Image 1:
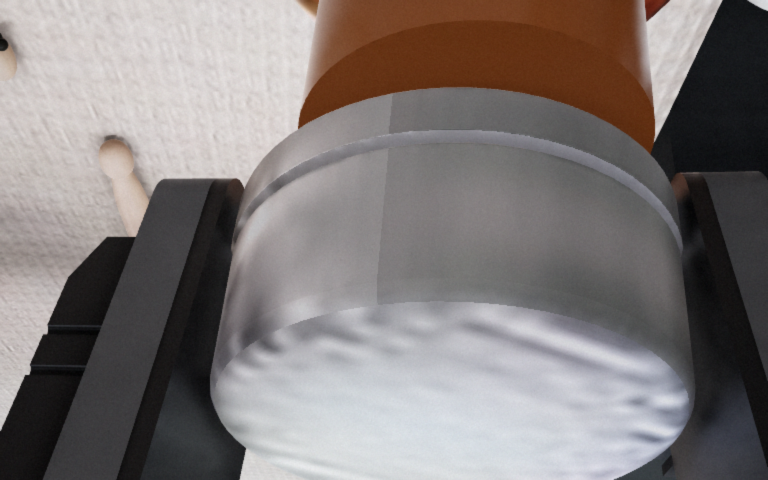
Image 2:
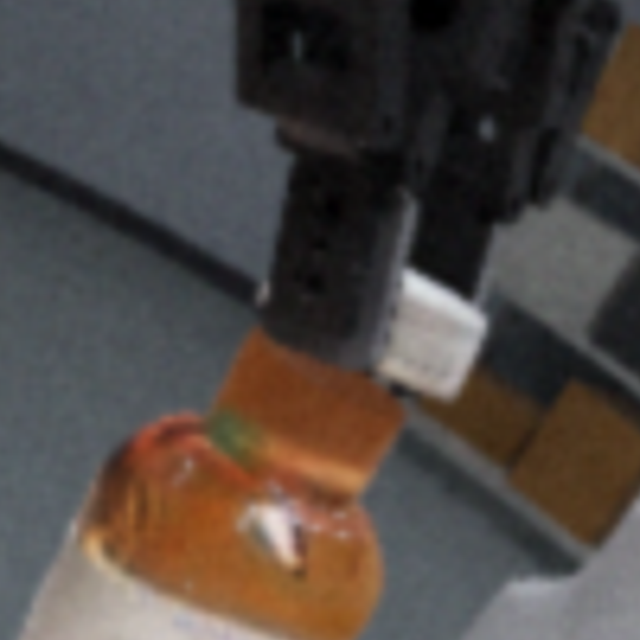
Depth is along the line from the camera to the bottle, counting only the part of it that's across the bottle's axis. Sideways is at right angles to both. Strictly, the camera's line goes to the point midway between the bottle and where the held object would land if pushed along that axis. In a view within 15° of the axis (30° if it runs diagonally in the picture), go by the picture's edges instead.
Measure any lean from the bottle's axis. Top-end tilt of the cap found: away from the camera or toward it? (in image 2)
The top end is tilted 2.2° away from the camera.

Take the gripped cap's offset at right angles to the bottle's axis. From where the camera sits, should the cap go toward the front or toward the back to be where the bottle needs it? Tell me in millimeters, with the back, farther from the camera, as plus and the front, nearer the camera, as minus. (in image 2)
+2.7 mm

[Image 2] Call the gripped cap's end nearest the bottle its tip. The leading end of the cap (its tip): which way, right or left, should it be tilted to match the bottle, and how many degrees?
Left, 3.9°

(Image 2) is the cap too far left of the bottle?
no

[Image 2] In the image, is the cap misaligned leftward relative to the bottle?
No
